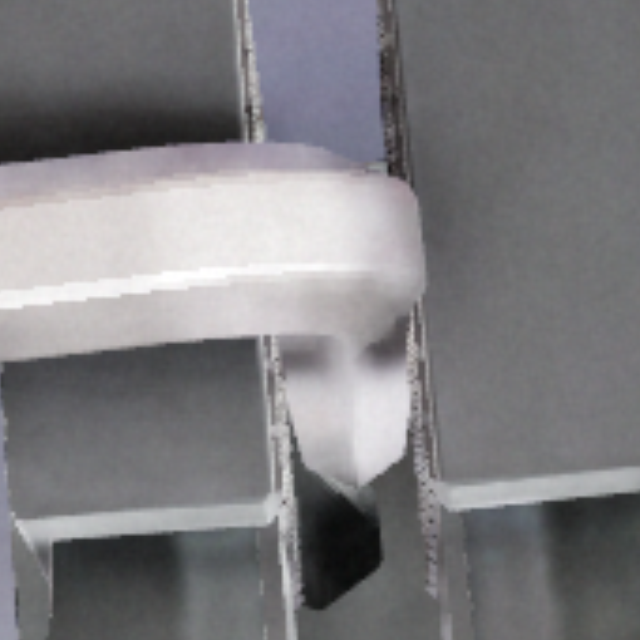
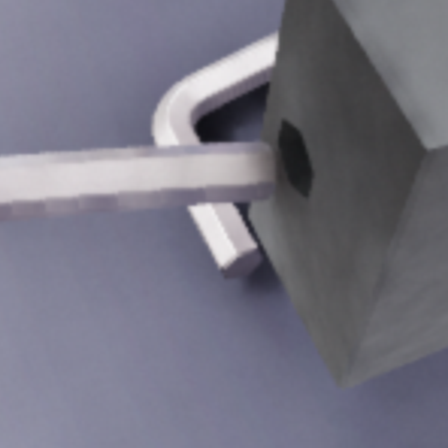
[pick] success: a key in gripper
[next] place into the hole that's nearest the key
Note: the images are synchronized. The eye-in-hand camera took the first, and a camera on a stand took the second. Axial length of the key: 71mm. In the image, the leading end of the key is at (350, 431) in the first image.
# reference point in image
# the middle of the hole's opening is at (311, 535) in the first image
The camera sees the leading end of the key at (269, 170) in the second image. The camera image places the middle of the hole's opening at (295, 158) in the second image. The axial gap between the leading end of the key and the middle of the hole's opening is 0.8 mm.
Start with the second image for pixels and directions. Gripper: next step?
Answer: Swing the key's rear end 13.7° down in the image, pivoting on its leading end. Move the key 0.0051 m closer to the camera. Then guide it straight in.
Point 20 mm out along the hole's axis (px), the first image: (207, 449)
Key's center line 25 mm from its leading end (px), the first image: (347, 380)
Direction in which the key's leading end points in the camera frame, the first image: [0.01, 0.19, 0.98]
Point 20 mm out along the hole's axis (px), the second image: (71, 232)
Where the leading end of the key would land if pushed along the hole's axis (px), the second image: (277, 168)
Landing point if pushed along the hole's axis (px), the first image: (354, 435)
